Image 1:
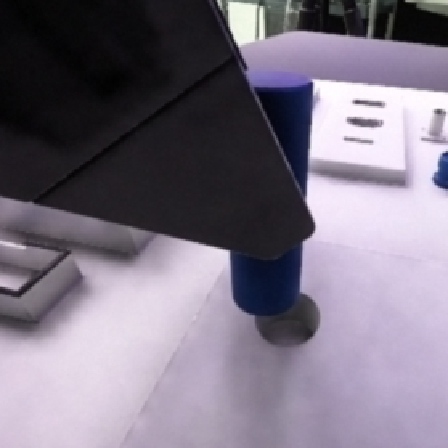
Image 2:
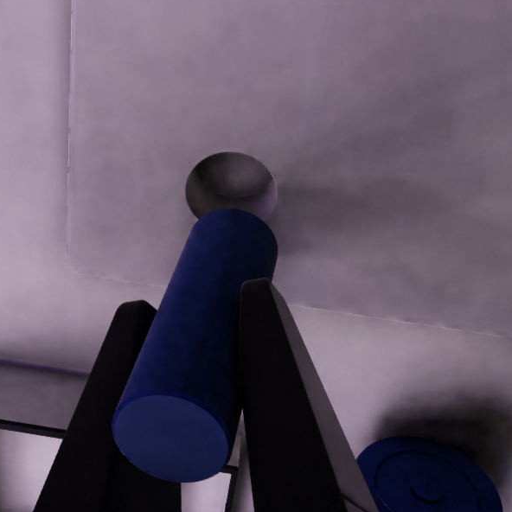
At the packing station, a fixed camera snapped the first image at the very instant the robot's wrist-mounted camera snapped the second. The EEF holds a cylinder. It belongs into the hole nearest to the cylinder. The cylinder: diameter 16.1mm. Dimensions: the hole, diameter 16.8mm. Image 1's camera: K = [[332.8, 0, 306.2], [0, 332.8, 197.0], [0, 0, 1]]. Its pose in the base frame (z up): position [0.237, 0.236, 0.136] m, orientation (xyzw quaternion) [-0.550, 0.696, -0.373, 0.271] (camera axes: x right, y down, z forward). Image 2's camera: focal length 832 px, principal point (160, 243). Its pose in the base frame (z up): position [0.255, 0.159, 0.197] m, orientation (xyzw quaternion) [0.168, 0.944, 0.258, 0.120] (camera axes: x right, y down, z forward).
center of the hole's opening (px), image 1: (287, 316)
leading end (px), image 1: (266, 291)
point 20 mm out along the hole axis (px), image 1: (287, 262)
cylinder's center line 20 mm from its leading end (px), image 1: (266, 222)
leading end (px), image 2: (233, 246)
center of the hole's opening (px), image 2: (230, 193)
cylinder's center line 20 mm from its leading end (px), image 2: (212, 311)
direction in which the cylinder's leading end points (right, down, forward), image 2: [0.24, -0.51, 0.83]
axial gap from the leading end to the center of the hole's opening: 10.6 mm
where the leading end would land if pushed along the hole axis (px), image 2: (236, 217)
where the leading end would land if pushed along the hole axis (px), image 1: (267, 317)
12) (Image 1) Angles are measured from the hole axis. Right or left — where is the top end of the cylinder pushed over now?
It is pushed over to the right.
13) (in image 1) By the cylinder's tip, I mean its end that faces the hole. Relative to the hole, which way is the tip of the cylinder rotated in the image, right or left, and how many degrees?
Left, 2 degrees
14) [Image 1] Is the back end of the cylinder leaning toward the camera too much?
No
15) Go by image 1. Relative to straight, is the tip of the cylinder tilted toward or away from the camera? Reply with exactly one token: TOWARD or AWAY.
TOWARD
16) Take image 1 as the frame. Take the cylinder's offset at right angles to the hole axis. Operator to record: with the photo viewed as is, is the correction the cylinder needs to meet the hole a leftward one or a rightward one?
Rightward
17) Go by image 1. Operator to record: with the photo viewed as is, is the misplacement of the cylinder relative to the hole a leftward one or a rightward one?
Leftward
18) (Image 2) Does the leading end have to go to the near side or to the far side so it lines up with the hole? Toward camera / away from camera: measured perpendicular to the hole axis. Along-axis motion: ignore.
near side
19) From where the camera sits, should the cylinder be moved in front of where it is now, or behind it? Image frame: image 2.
in front
